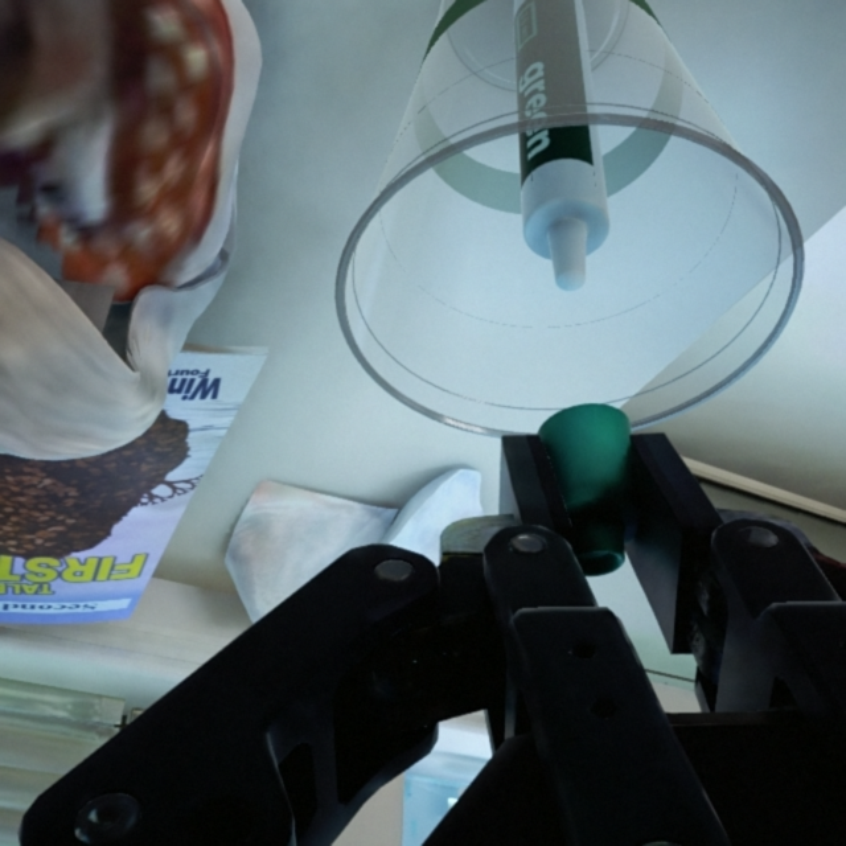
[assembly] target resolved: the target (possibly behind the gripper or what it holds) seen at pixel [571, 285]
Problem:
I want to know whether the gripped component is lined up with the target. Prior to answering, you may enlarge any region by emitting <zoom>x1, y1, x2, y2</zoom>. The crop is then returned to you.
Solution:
<zoom>400, 170, 830, 600</zoom>
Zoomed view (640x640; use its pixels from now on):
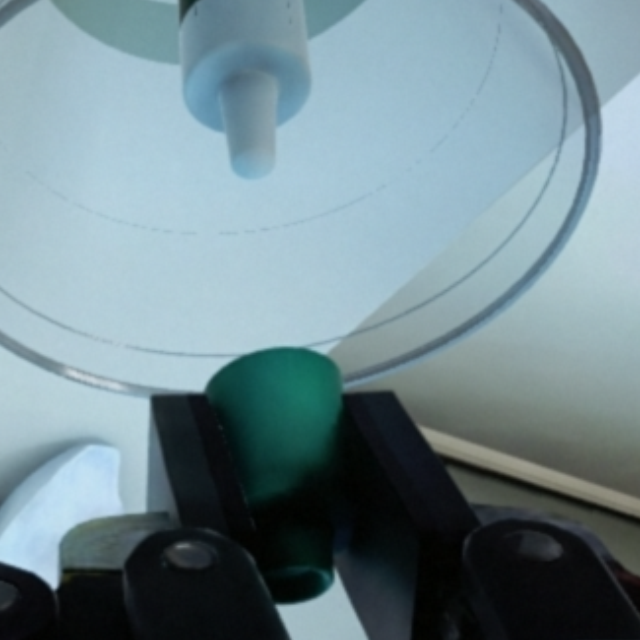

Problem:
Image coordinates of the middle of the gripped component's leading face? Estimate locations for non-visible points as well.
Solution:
(270, 385)

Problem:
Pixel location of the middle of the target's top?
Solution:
(254, 171)

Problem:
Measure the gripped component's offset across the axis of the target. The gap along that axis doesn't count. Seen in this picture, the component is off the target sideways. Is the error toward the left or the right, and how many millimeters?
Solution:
Toward the left, 1 mm

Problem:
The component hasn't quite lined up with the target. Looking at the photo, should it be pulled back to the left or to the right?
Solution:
It should be pulled back to the right.

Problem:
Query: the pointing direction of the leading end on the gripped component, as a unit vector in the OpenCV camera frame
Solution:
[0.02, -0.81, 0.58]

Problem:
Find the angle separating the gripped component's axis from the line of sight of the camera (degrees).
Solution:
55

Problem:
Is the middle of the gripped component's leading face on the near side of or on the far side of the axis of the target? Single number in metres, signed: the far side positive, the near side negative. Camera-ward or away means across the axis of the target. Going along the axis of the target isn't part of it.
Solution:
0.007

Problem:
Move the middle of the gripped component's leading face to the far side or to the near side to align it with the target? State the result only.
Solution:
near side

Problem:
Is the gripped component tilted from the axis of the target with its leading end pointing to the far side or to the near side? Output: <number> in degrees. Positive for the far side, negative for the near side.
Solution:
-1

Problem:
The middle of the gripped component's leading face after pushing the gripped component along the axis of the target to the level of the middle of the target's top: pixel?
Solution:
(253, 208)
